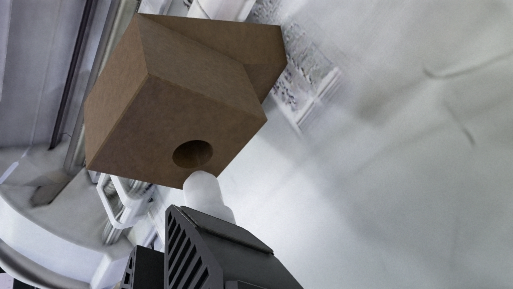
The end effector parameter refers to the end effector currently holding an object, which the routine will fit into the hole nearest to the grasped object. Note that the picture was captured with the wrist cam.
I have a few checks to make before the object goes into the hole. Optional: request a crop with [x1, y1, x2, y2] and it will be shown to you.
[140, 130, 240, 230]
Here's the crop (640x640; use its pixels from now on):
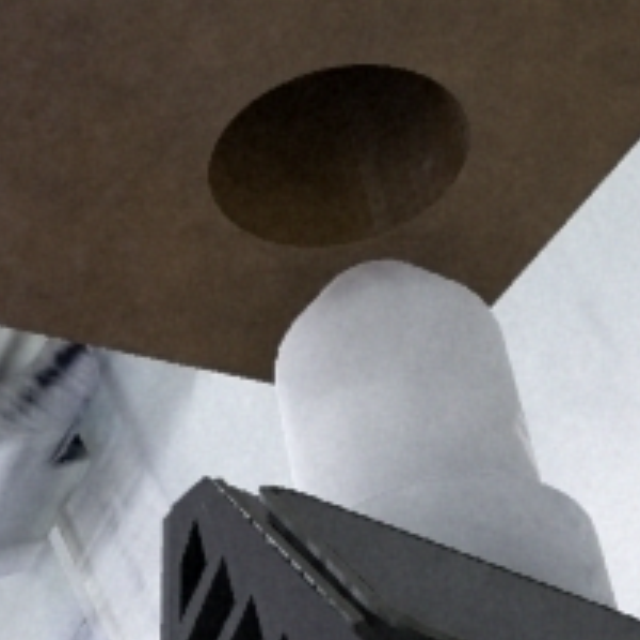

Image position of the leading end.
x=374, y=291

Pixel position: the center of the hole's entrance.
x=340, y=158

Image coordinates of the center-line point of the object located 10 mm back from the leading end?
x=403, y=417

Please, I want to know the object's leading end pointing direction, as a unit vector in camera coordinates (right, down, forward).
[-0.26, -0.70, 0.66]

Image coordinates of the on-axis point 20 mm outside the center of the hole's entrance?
x=408, y=415

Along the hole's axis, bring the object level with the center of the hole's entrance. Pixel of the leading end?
x=357, y=225

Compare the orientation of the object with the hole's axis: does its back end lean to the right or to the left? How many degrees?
Left, 1 deg

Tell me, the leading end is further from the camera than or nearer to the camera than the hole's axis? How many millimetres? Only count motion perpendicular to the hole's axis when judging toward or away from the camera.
Further, 6.6 mm

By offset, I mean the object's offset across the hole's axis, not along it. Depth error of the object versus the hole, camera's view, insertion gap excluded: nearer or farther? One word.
farther

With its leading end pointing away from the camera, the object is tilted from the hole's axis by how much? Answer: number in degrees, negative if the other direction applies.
1
